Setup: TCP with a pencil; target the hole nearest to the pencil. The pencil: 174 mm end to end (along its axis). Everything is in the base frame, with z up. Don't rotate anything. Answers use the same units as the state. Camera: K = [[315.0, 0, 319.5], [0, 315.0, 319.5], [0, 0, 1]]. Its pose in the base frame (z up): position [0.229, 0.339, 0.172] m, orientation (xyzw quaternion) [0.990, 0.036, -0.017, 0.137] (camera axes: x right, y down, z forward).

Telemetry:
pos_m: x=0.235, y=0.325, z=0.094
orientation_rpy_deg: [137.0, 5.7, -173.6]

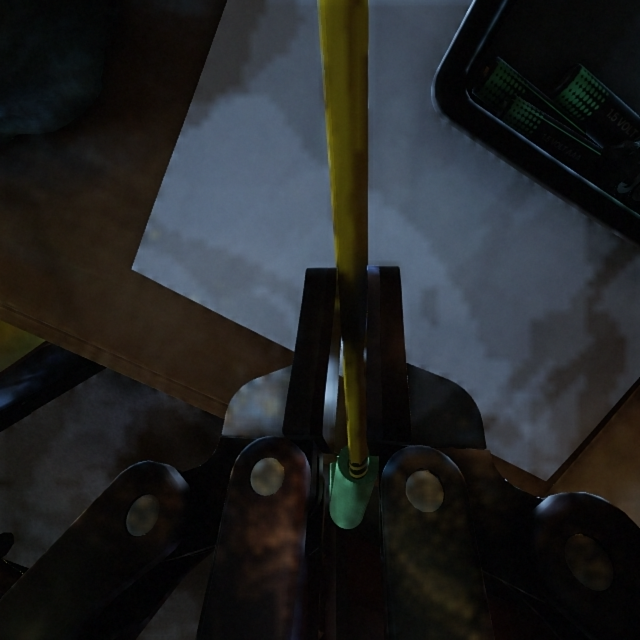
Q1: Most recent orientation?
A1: [137.0, 5.7, -173.6]
